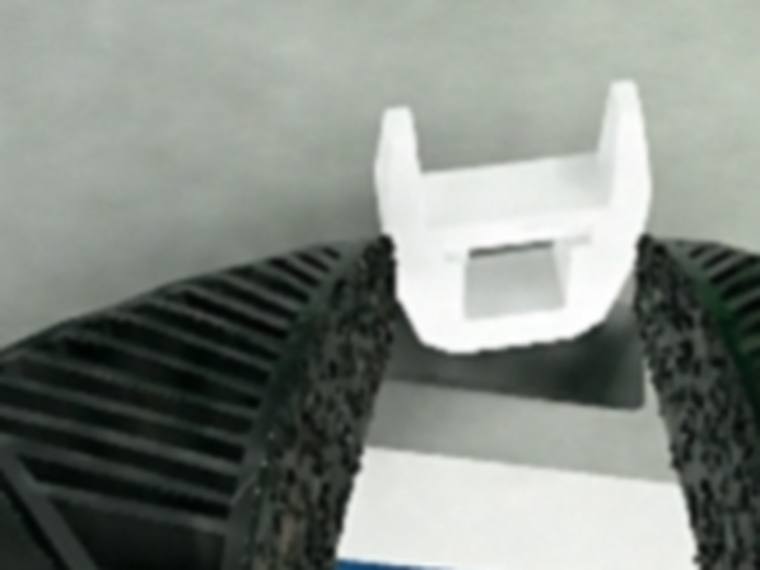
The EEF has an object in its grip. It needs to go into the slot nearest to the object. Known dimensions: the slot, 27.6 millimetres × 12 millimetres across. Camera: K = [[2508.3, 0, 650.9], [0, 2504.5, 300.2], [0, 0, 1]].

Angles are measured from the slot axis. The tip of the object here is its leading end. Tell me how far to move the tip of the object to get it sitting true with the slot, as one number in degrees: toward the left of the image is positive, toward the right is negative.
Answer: 11°

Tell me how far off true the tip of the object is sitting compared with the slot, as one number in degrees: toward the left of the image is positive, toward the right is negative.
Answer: -11°

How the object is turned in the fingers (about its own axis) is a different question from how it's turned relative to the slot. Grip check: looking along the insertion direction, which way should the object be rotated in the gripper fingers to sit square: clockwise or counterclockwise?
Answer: Clockwise

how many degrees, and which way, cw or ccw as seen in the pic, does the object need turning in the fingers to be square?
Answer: 10° cw

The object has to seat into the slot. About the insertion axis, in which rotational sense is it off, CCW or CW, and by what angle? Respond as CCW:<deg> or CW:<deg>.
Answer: CCW:11

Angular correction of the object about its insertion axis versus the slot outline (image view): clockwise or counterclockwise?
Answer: clockwise

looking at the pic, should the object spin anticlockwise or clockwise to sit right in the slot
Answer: clockwise
